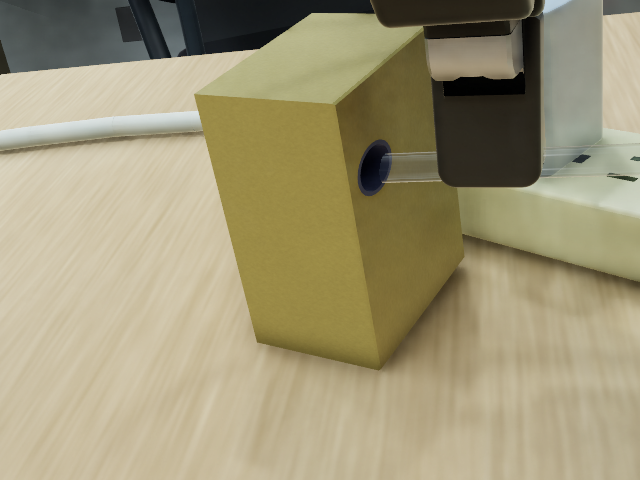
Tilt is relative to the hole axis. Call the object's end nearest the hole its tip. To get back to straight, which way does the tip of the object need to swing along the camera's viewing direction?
Away from the camera
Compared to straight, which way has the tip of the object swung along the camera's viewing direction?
Toward the camera
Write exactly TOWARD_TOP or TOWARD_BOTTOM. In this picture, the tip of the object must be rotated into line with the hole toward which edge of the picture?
TOWARD_TOP
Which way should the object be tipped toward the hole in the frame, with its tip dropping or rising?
rising
